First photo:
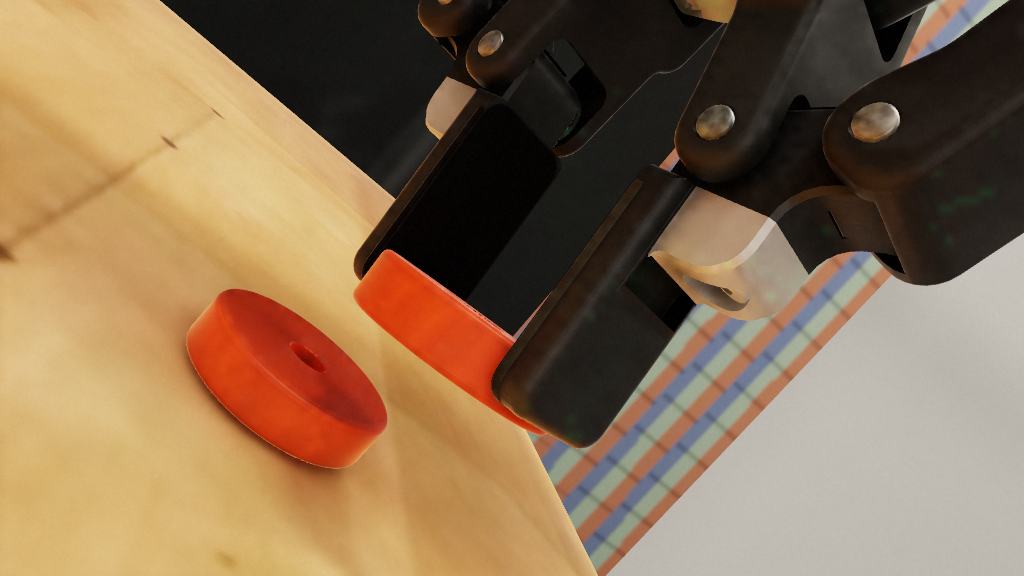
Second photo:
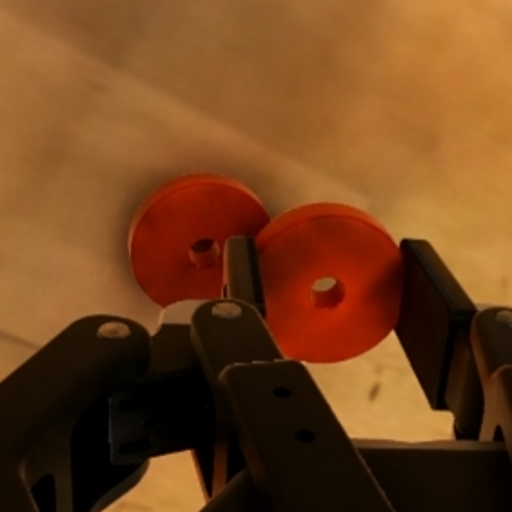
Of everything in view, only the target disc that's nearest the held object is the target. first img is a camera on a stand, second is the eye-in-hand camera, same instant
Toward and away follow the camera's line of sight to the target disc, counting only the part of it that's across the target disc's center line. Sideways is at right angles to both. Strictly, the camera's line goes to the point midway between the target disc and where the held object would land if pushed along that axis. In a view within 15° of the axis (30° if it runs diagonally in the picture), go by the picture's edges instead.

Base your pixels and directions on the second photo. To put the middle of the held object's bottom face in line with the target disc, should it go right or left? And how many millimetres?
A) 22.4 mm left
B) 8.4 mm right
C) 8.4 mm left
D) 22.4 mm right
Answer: A
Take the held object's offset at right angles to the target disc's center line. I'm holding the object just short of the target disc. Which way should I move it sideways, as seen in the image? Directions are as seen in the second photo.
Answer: Left.
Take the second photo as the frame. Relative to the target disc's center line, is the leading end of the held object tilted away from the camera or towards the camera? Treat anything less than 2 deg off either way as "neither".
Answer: Away
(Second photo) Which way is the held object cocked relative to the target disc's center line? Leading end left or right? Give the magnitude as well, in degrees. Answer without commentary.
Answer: Right, 7 deg
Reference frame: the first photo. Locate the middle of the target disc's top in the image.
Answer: [308, 356]
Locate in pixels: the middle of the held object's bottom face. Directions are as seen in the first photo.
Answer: [448, 365]
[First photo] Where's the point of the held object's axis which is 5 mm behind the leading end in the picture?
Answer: [467, 339]
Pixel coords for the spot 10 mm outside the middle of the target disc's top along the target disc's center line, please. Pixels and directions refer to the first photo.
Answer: [345, 315]
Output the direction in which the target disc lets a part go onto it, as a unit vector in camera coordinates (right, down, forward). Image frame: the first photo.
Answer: [-0.67, 0.74, 0.08]
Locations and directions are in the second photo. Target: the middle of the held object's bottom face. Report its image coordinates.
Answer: [321, 275]
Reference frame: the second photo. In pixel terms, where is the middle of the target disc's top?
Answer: [205, 253]
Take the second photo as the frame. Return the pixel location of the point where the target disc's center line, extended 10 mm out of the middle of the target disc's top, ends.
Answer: [211, 270]
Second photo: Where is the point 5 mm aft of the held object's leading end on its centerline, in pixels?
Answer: [324, 285]
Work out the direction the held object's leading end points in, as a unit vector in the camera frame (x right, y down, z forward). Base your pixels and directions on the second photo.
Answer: [-0.03, -0.36, 0.93]
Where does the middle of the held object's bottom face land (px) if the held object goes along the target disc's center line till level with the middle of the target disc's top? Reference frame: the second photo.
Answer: [299, 244]
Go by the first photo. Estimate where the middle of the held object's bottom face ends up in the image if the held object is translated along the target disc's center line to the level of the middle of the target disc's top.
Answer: [369, 452]
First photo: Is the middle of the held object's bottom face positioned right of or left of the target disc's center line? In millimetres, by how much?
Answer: Right, 18.1 mm
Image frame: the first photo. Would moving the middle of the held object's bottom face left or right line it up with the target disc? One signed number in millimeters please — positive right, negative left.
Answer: -18.1
